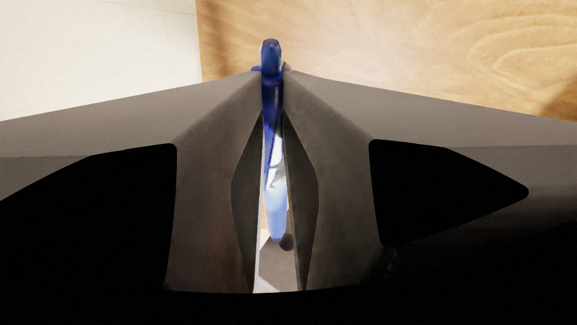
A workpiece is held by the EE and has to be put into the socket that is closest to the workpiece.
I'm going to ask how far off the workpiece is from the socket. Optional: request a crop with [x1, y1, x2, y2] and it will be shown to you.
[230, 190, 330, 290]
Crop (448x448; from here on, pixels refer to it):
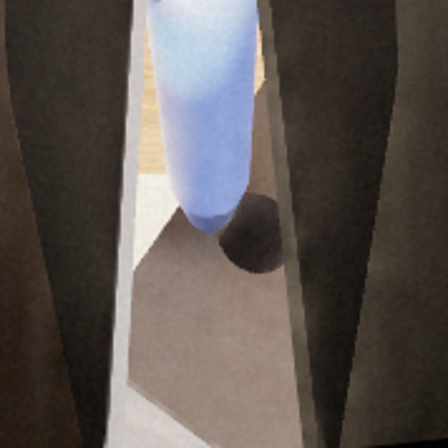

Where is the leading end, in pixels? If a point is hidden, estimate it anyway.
[210, 226]

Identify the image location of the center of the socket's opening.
[256, 232]

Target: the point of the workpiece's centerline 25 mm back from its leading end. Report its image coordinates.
[208, 161]

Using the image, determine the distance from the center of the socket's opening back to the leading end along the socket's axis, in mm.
0.5

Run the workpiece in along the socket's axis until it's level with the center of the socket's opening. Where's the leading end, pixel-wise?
[209, 228]

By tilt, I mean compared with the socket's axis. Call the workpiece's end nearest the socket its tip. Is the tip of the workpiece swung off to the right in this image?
Yes.

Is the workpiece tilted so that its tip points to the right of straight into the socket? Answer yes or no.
yes

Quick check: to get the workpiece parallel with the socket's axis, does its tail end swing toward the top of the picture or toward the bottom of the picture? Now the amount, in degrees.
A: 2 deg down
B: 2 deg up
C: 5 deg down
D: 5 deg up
B

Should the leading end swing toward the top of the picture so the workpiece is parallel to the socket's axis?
No
